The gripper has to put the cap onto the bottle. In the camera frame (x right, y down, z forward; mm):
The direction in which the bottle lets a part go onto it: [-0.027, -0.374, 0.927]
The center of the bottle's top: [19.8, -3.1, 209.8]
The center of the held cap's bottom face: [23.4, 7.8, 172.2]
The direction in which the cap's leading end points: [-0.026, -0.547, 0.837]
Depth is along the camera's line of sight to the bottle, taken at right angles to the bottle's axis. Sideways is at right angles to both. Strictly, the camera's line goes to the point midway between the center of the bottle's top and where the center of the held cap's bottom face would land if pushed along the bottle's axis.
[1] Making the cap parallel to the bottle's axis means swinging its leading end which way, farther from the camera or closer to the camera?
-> Farther
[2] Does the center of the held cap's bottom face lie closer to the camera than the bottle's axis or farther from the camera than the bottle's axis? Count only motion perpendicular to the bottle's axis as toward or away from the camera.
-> Closer
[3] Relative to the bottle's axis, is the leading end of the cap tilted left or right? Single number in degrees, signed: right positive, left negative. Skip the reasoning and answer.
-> +4
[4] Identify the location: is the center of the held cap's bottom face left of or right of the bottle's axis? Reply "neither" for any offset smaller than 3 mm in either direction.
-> Right
